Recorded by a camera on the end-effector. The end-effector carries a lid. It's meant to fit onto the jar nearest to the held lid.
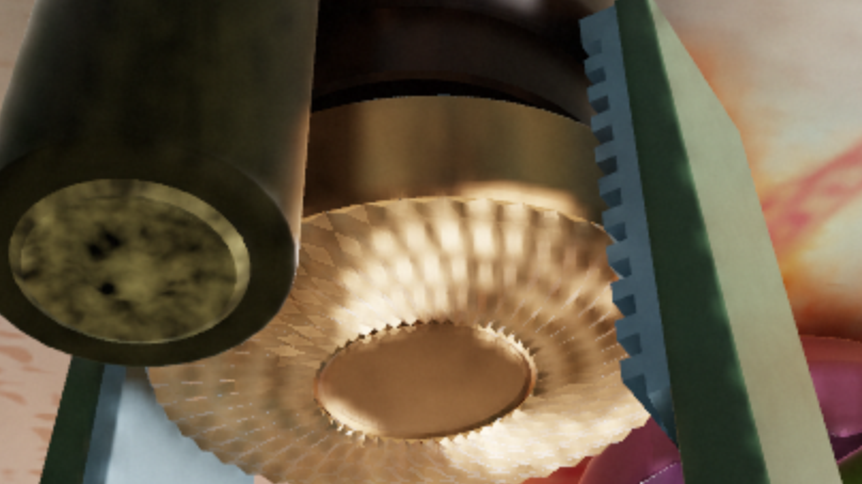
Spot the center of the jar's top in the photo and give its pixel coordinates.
[417, 236]
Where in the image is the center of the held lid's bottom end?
[418, 267]
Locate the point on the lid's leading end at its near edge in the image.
[420, 92]
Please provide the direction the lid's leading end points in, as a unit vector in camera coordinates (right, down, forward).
[-0.08, -0.70, 0.71]
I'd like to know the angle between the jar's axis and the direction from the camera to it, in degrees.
46°
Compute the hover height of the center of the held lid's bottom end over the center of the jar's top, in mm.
5 mm
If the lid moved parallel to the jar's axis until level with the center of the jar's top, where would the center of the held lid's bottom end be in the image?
[418, 234]
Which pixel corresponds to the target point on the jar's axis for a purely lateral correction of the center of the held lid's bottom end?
[417, 269]
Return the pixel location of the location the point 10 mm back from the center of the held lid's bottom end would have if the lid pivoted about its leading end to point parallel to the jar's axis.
[418, 342]
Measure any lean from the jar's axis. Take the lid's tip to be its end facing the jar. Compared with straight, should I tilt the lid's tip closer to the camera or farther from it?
Farther from the camera.
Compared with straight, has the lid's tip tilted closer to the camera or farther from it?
Closer to the camera.
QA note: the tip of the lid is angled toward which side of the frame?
Left
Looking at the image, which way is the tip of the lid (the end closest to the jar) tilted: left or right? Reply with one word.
left
